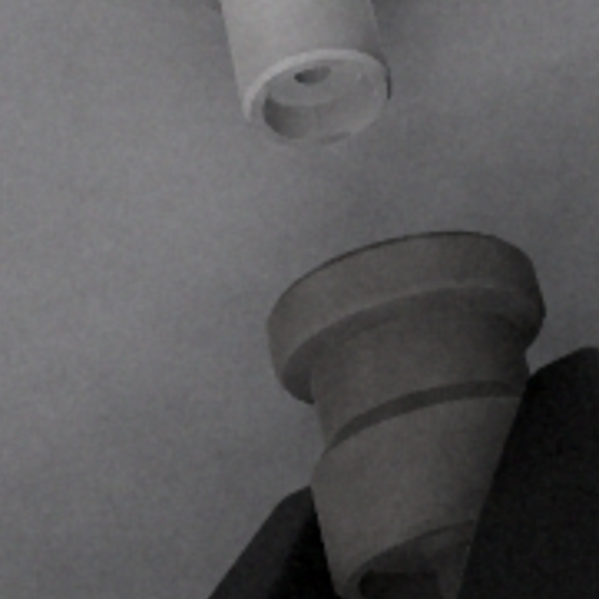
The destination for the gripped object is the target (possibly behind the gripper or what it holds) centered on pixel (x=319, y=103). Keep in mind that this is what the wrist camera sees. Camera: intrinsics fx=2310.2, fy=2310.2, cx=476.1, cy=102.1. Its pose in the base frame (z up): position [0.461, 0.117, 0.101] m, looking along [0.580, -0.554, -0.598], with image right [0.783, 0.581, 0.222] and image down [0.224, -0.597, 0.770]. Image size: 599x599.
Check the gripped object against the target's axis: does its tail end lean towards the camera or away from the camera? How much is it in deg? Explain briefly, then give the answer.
If it were straight, the gripped object would be seen about 57° from end-on
It's seen about 65° from end-on
Its tail end leans 65 - 57 = 8° away from the camera, so its leading end points towards the camera
Answer: away, 8 degrees
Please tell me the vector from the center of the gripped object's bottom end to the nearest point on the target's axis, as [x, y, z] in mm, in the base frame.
[-3.2, 1.0, 0.0]
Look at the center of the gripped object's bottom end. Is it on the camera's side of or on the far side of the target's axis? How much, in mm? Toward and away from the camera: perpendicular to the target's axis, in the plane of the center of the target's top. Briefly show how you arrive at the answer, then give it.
Leading end at [398, 294], target at [319, 103]
Gap along the axis ≈ 11.4 mm
Pushed straight on, it lands at [357, 126]
Its miss has a component of 31.8 px away from the camera
Scale that way ≈ 10.94 px/mm
Offset = 31.8 / 10.94 = 2.9 mm
Answer: far side, 2.9 mm
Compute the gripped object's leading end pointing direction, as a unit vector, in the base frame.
[-0.10, 0.10, -0.99]
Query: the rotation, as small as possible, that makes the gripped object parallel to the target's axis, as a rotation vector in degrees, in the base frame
[-6, -6, 0]
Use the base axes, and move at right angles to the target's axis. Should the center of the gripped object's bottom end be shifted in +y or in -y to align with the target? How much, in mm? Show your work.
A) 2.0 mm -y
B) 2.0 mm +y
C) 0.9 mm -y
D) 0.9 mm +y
Move right ≈ -1.8 mm, along [0.74, 0.67, 0.00]
Move away from the camera ≈ -2.9 mm, along [0.67, -0.74, 0.00]
y: -1.8 × 0.67 + -2.9 × -0.74 = 0.9 mm
Answer: D
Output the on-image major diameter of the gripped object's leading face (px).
275 px
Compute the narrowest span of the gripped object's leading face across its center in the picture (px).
115 px
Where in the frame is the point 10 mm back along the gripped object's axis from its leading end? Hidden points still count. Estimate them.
[442, 468]
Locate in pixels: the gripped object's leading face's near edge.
[385, 235]
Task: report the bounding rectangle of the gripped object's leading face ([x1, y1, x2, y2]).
[264, 226, 532, 357]
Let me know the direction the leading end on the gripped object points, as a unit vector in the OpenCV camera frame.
[-0.24, -0.84, 0.48]
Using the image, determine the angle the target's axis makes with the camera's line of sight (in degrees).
52 degrees
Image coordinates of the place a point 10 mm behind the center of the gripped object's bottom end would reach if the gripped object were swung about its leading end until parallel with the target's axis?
[439, 457]
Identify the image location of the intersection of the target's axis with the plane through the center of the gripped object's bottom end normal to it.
[359, 273]
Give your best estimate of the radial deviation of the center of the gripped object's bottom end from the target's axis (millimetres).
3.4 mm
